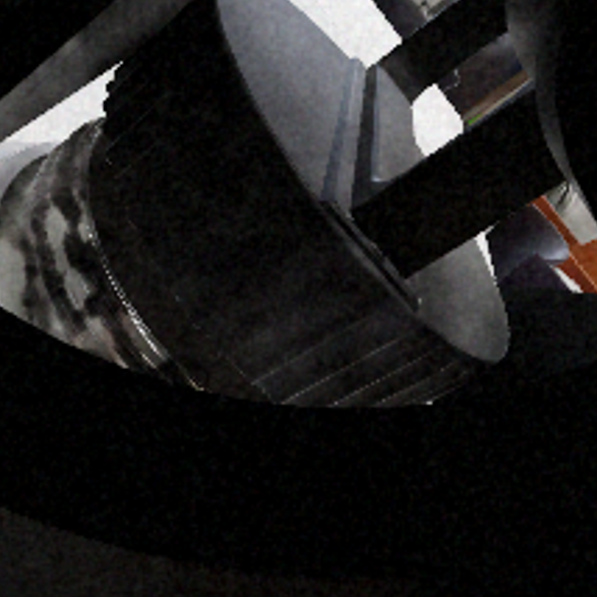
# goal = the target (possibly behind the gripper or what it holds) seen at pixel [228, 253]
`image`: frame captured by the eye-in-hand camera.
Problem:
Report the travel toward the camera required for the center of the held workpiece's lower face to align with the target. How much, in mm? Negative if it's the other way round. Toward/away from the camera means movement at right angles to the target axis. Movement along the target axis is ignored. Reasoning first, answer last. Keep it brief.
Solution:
Leading end at (268, 228), target at (228, 253)
Gap along the axis ≈ 6.9 mm
Pushed straight on, it lands at (236, 250)
Its miss has a component of 7.8 px away from the camera
Scale that way ≈ 2.96 px/mm
Offset = 7.8 / 2.96 = 2.6 mm
Final answer: 2.6
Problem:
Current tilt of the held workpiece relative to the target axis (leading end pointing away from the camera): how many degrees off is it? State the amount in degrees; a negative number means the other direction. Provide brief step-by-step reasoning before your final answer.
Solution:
If it were straight, the held workpiece would be seen about 65° from end-on
It's seen about 66° from end-on
Its rear end leans 66 - 65 = 1° away from the camera, so its leading end points toward the camera
Final answer: -1
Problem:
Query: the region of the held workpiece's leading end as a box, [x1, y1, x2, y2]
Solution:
[99, 56, 398, 435]
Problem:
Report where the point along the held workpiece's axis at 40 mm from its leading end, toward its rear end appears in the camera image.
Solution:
(476, 77)
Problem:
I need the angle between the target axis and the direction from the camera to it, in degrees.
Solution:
62°
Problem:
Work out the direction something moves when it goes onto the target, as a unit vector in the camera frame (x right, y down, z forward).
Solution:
[-0.77, 0.57, 0.29]
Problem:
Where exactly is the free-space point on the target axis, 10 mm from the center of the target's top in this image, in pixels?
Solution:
(275, 219)
